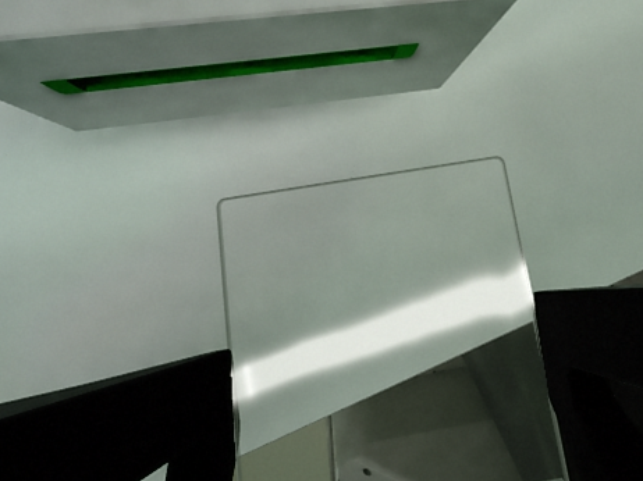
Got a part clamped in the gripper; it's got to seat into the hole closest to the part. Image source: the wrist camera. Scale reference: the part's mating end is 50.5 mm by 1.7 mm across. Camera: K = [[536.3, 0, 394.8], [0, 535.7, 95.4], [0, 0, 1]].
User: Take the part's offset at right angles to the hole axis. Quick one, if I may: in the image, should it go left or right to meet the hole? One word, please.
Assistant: left
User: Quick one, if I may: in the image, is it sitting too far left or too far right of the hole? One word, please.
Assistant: right
